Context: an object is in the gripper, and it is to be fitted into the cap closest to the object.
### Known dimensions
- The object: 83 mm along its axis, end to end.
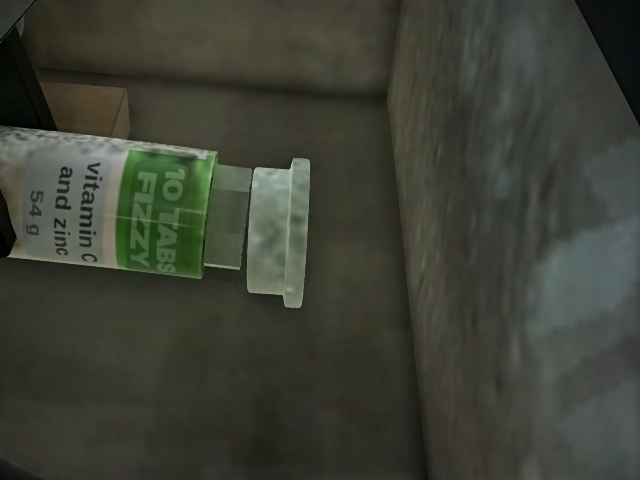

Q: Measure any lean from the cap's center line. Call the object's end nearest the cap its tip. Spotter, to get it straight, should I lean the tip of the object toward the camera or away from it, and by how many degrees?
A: Toward the camera, 3°
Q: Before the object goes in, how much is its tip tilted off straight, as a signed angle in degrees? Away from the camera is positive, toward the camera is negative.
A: +3°
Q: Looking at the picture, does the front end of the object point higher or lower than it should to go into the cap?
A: lower
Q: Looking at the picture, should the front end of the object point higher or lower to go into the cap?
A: higher
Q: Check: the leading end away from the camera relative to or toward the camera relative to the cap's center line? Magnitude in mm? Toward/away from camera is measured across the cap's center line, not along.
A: Hard to tell from this view: somewhere between 13.0 mm toward and 5.0 mm away. I'd look again from closer, or from another side.
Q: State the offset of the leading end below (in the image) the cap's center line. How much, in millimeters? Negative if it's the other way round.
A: -2.2
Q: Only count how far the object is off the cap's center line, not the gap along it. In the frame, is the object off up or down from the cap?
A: up
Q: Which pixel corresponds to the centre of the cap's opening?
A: (252, 230)
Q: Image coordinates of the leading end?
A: (245, 220)
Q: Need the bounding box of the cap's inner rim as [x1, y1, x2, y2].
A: [247, 171, 256, 288]
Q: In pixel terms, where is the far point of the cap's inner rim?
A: (255, 229)
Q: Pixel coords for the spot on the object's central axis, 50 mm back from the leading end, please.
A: (20, 193)
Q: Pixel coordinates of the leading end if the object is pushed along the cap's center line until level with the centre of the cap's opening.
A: (252, 220)
